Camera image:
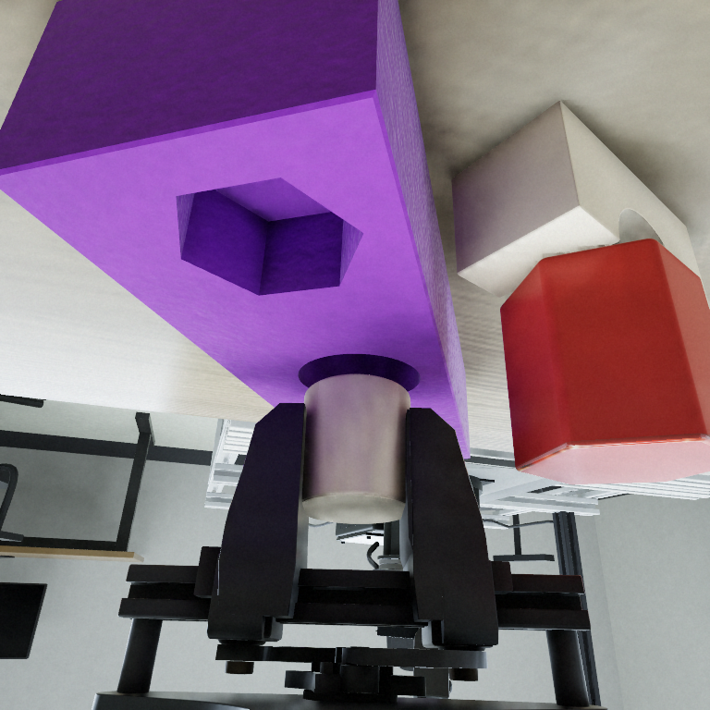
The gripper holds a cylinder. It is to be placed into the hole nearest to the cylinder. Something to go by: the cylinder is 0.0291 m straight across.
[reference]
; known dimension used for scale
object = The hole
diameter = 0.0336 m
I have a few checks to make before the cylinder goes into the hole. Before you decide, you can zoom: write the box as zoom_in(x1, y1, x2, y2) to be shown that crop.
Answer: zoom_in(220, 290, 520, 590)
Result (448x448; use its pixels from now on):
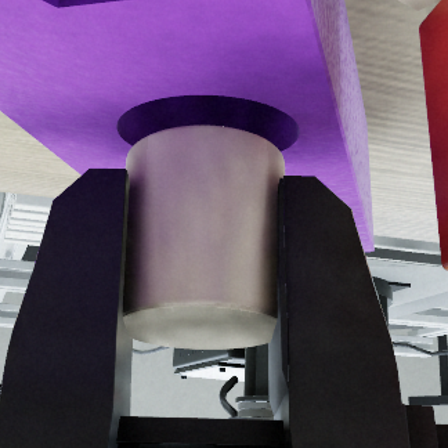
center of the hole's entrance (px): (207, 132)
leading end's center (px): (205, 161)
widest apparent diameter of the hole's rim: 182 px
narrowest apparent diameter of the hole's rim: 68 px
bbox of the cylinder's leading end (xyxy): [126, 123, 284, 193]
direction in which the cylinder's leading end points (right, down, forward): [0.02, -0.86, 0.52]
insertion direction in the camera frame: [0.03, -0.91, 0.41]
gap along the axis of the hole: 0.49 cm
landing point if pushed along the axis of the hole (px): (206, 136)
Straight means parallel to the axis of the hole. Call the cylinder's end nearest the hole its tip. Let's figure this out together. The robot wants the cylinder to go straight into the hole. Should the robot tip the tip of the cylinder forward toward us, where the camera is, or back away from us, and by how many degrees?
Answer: Forward toward us, 7 degrees.
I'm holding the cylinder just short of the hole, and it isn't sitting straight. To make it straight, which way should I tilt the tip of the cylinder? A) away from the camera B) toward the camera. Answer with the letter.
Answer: B
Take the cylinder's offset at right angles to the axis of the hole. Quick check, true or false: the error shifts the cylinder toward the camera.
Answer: False
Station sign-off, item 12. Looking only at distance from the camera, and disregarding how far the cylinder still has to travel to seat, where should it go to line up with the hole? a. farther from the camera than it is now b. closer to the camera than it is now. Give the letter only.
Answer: b
